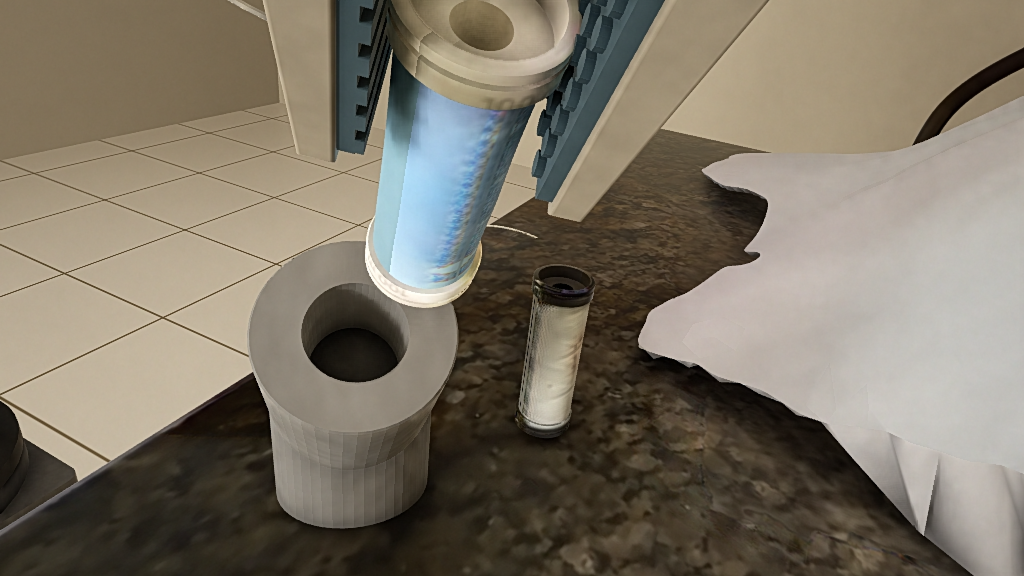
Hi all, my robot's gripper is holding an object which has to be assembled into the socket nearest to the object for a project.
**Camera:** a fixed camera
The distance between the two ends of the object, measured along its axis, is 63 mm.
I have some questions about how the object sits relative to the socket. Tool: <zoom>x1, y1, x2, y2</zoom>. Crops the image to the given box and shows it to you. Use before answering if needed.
<zoom>70, 0, 610, 540</zoom>
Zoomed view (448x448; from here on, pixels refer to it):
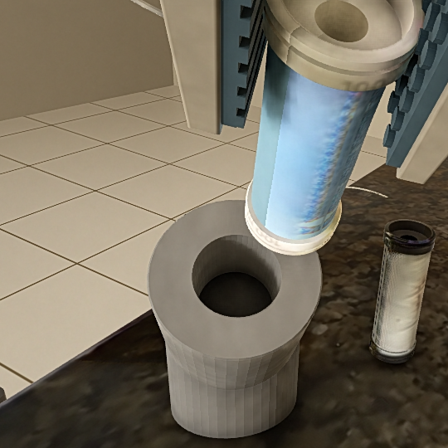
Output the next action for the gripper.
Shift the object 10.2 mm left and 4.9 mm toward the camera. Then push it straight in.
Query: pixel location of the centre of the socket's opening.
(238,274)
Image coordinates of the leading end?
(291,213)
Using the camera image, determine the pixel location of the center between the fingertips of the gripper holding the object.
(325,87)
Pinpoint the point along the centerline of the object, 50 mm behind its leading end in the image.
(332,55)
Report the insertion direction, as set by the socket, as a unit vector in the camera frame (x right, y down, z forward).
[-0.23, 0.40, 0.89]
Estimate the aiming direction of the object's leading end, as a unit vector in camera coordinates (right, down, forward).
[-0.23, 0.40, 0.88]
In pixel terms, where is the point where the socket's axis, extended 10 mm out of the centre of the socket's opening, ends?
(239,261)
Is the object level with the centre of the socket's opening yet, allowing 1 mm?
No
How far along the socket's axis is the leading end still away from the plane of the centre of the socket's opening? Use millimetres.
30.8 mm
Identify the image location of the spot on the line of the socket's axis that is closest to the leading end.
(241,225)
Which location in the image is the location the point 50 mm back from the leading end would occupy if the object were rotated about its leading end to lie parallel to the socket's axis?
(331,57)
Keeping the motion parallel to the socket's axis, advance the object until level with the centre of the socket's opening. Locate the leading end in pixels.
(279,263)
